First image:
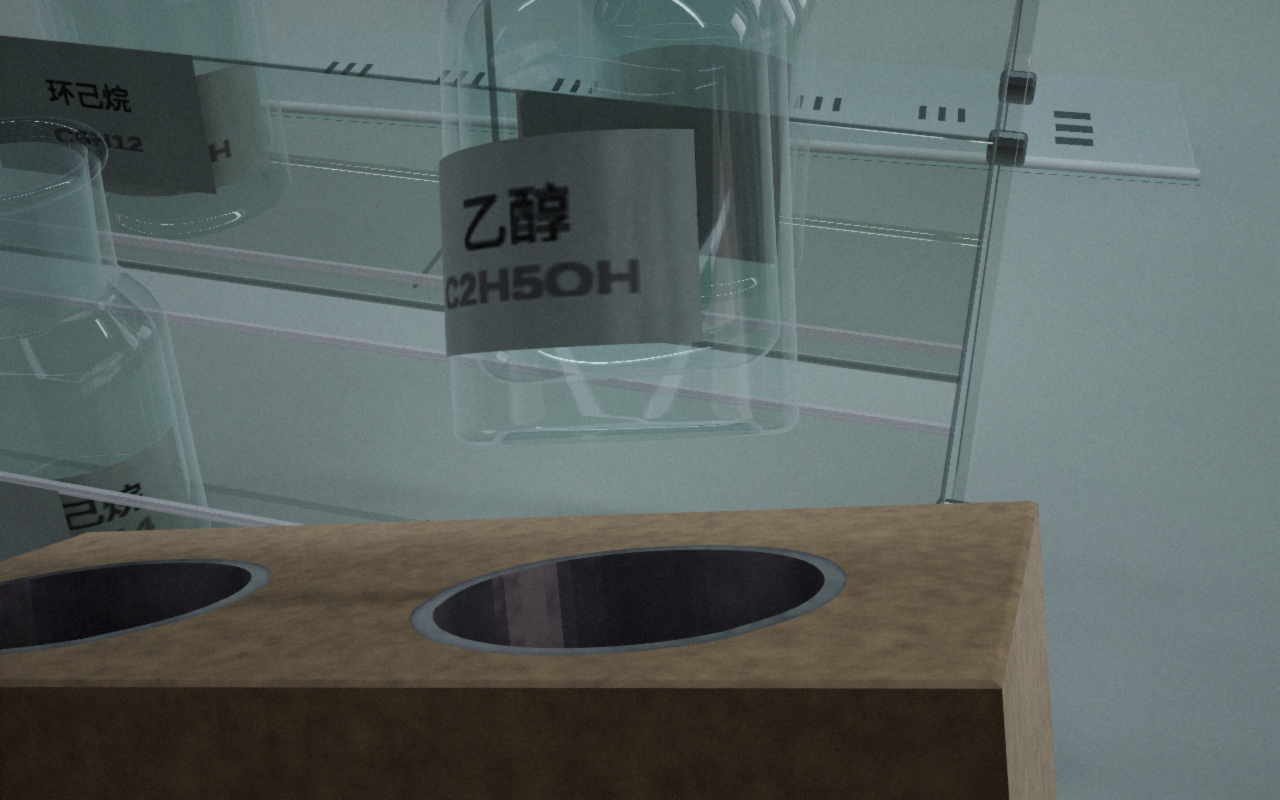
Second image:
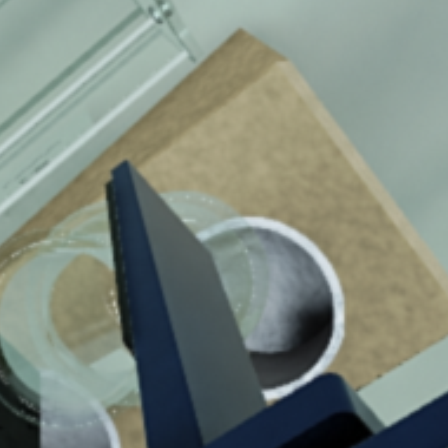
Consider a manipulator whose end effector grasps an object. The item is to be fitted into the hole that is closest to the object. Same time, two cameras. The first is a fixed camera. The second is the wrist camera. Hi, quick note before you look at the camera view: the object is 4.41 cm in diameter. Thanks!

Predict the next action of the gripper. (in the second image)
Swing the object's back end 4 degrees to the right and 6 degrees toward the bottom of the picture, pivoting on its leading end. Shift the object 14.6 mm to the right and 11.4 mm toward the bottom of the picture. Then push it straight in.
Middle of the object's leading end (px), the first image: (628, 438)
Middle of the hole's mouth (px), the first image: (630, 592)
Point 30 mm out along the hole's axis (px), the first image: (606, 333)
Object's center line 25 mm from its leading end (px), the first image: (620, 241)
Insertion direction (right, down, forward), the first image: [0.09, 0.99, 0.11]
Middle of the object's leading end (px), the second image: (185, 277)
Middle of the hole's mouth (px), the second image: (249, 310)
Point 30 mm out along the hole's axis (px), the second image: (233, 339)
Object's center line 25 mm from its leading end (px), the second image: (159, 287)
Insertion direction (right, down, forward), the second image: [0.28, -0.20, 0.94]
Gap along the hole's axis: 15.3 mm
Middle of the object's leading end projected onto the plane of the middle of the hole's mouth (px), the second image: (196, 265)
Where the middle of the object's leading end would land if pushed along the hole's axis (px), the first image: (638, 558)
